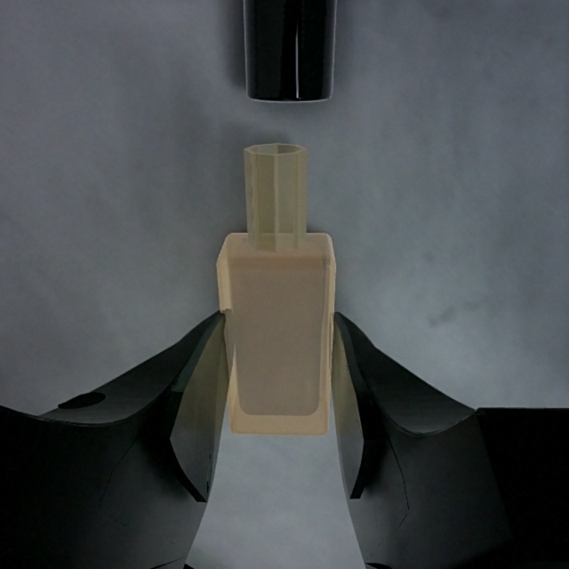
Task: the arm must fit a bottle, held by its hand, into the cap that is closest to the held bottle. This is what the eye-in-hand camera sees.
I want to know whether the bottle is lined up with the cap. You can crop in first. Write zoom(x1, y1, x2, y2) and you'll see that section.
zoom(120, 70, 430, 380)
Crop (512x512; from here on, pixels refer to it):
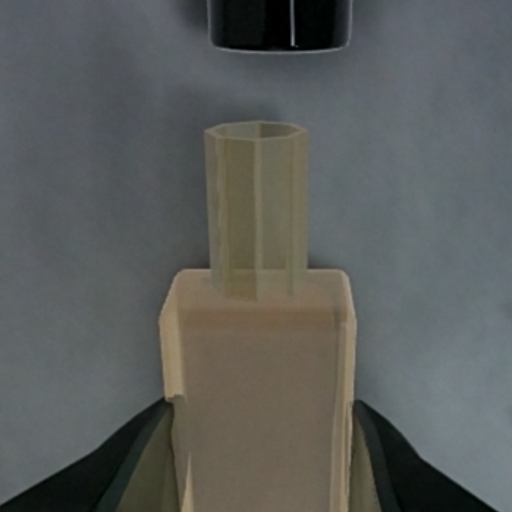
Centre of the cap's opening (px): (279, 46)
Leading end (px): (256, 130)
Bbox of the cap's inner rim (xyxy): [220, 41, 338, 52]
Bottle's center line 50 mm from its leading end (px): (261, 401)
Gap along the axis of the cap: 12.5 mm
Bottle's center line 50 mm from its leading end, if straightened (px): (258, 400)
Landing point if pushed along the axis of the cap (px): (255, 46)

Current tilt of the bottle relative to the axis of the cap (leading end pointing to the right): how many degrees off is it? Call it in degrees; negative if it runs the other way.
-1

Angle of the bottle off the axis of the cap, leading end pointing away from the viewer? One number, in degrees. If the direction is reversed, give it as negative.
1
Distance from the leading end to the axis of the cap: 3.7 mm
